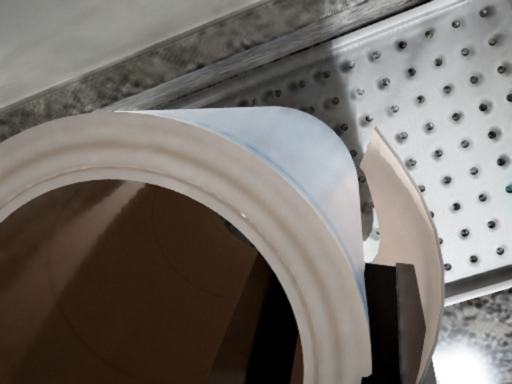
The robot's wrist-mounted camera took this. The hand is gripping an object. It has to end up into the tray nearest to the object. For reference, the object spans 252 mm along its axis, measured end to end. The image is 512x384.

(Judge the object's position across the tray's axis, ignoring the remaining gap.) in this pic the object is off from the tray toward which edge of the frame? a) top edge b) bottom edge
a
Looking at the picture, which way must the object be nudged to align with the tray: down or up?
Down
